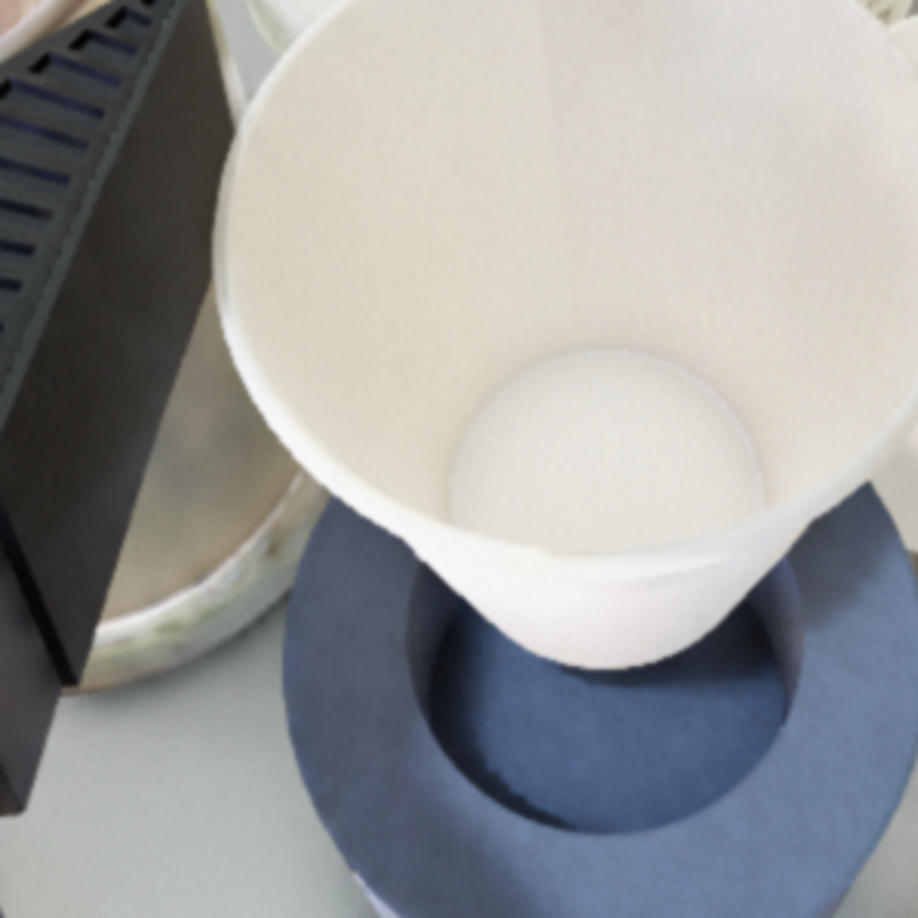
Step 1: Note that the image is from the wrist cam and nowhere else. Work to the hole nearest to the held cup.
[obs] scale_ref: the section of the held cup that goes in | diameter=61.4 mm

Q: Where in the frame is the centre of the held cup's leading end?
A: (605, 505)
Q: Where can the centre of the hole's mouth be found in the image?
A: (604, 618)
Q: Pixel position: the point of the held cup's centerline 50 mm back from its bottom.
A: (600, 382)
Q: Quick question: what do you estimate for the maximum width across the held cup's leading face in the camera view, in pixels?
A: 317 px
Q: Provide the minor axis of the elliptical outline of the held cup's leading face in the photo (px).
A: 309 px
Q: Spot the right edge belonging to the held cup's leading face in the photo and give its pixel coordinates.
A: (764, 503)
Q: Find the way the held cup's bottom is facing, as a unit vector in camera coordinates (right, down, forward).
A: [0.02, 0.55, 0.84]
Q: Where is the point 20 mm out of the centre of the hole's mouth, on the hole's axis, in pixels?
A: (604, 568)
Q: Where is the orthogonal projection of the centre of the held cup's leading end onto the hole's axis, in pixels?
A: (604, 608)
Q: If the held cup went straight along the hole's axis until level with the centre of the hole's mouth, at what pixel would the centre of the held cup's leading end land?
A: (605, 516)
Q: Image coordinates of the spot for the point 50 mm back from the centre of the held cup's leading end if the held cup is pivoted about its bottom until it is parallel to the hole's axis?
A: (604, 346)
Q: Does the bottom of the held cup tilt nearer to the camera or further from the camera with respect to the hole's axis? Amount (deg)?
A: Further, 6 degrees
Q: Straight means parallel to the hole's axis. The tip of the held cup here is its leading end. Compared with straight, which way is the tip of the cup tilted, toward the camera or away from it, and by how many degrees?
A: Away from the camera, 6°
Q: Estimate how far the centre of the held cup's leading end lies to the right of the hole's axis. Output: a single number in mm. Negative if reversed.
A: 0.2
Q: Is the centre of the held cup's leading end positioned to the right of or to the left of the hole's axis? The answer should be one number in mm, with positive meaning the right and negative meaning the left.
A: 0.2
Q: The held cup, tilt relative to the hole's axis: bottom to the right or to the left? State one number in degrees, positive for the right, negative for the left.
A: 1
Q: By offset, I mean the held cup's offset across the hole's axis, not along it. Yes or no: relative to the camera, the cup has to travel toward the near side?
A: Yes
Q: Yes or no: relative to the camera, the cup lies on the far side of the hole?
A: Yes
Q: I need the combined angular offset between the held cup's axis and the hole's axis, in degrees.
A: 6 degrees
